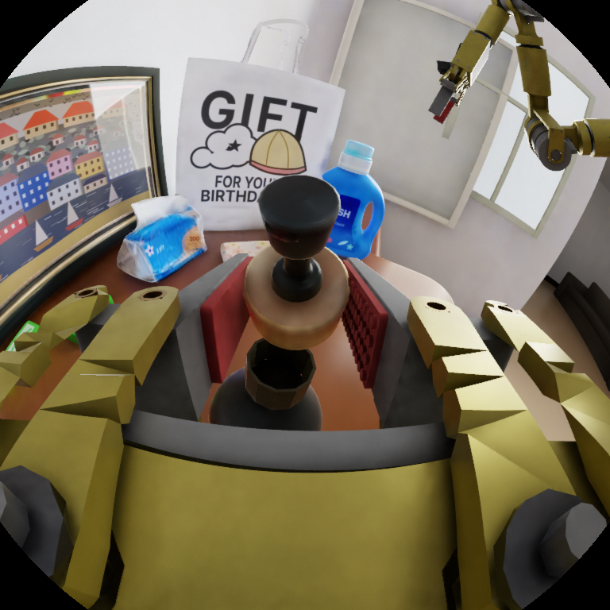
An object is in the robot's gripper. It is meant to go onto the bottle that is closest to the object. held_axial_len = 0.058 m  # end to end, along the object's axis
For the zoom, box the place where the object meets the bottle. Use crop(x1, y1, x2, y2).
crop(100, 140, 470, 510)
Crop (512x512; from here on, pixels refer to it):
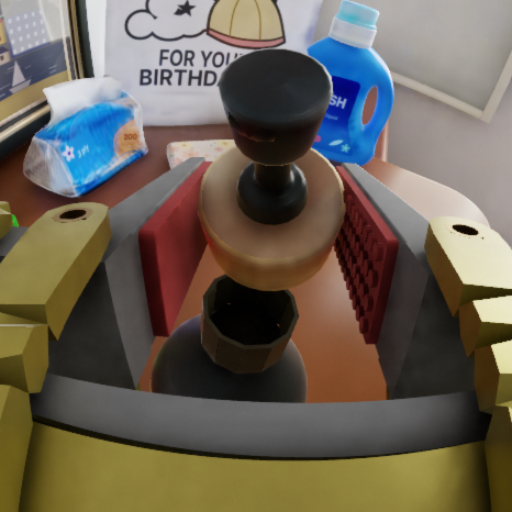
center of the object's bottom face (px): (270, 232)
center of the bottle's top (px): (251, 306)
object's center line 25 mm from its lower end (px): (272, 186)
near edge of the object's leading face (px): (257, 291)
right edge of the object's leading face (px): (331, 246)
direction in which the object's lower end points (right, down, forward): [-0.05, 0.44, 0.90]
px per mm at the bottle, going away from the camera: 2.5

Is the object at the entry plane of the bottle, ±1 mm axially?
no
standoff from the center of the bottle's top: 23.4 mm
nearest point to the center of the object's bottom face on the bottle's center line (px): (264, 258)
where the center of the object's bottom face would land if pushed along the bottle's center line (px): (257, 280)

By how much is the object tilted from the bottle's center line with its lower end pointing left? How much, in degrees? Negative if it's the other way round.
-6

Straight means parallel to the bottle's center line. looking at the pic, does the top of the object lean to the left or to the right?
left

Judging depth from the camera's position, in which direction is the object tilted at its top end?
Toward the camera's position

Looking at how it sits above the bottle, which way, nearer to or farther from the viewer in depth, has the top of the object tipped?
Toward the viewer

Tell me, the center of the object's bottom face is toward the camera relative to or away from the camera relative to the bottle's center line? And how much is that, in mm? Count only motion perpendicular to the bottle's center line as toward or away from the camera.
away, 11.3 mm

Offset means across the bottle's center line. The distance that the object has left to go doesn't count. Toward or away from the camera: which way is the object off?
Away from the camera
